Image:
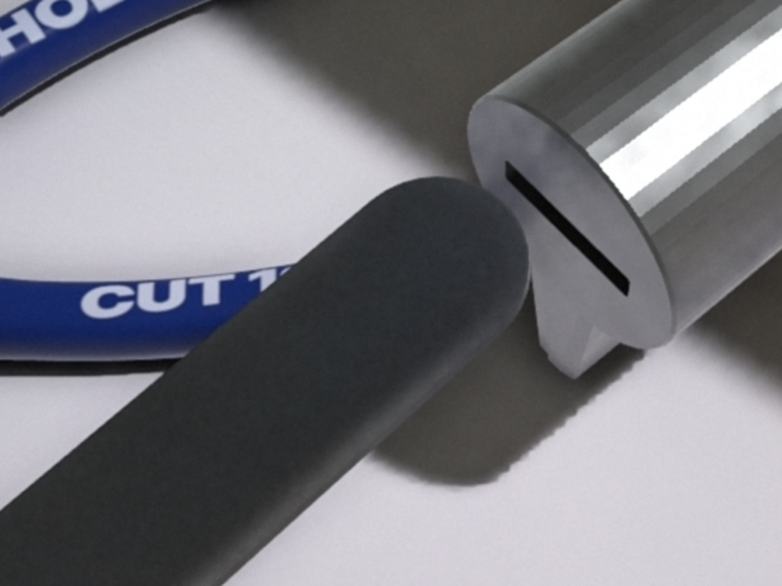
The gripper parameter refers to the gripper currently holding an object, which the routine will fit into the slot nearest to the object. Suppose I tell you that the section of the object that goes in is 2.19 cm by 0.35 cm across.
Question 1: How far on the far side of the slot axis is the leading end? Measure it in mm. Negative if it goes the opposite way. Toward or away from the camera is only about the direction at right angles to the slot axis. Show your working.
Leading end at [504, 206], slot at [566, 228]
Gap along the axis ≈ 8.0 mm
Pushed straight in, it lands at [555, 169]
Its miss has a component of 26.7 px towards the camera
Scale that way ≈ 2.98 px/mm
Offset = 26.7 / 2.98 = 9.0 mm
=> -9.0
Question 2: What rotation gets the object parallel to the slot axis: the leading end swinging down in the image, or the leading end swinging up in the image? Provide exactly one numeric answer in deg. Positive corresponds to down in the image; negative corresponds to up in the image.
4
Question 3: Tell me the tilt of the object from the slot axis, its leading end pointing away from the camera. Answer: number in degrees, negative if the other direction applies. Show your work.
If it were straight, the object would be seen about 70° from end-on
It's seen about 77° from end-on
Its rear end leans 77 - 70 = 7° away from the camera, so its leading end points towards the camera
=> -7
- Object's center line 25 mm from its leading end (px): [341, 347]
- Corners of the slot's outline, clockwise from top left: [505, 158], [630, 280], [627, 298], [505, 178]
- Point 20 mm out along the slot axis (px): [442, 321]
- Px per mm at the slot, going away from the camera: 2.9
